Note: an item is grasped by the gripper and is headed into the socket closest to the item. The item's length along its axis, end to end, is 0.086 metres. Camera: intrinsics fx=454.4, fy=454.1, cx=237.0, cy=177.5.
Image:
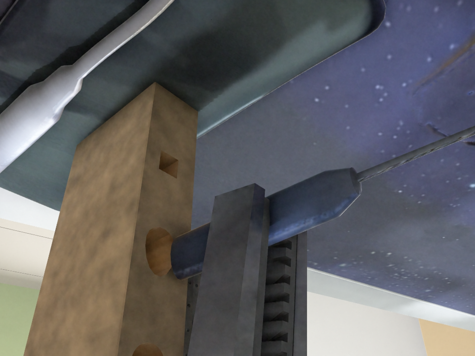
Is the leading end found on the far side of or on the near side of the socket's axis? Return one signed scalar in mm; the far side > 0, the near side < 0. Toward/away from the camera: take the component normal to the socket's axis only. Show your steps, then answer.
Leading end at (180, 258), socket at (160, 251)
Gap along the axis ≈ 1.1 mm
Pushed straight in, it lands at (177, 259)
Its miss has a component of 12.4 px to the far side
Scale that way ≈ 2.7 px/mm
Offset = 12.4 / 2.7 = 4.6 mm
Answer: 4.6

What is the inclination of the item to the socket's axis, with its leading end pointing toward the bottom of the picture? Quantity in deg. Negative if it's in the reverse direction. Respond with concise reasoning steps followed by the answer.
Leading end at (180, 258)
50 mm back along its center line: (338, 192)
If it were straight, that would be at (339, 190)
The difference has a component of 1.7 px toward the bottom of the picture
At about 4.8 px/mm, that's 1.7 / 4.8 = 0.4 mm
Its rear end leans asin(0.4 / 50) = 0° that way
Answer: 0

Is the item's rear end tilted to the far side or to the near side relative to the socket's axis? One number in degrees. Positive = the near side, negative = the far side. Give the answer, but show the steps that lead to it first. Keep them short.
If it were straight, the item would be seen about 46° from end-on
It's seen about 45° from end-on
Its rear end leans 46 - 45 = 1° to the near side, so its leading end points to the far side
Answer: 1

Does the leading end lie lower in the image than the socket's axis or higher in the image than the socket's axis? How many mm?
Lower, 4.0 mm

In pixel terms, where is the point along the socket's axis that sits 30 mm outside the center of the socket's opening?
(245, 212)

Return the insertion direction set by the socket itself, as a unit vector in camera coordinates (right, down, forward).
[-0.74, 0.39, 0.55]

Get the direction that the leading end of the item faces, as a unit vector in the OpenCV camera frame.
[-0.73, 0.38, 0.56]

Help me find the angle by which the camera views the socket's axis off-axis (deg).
44 deg
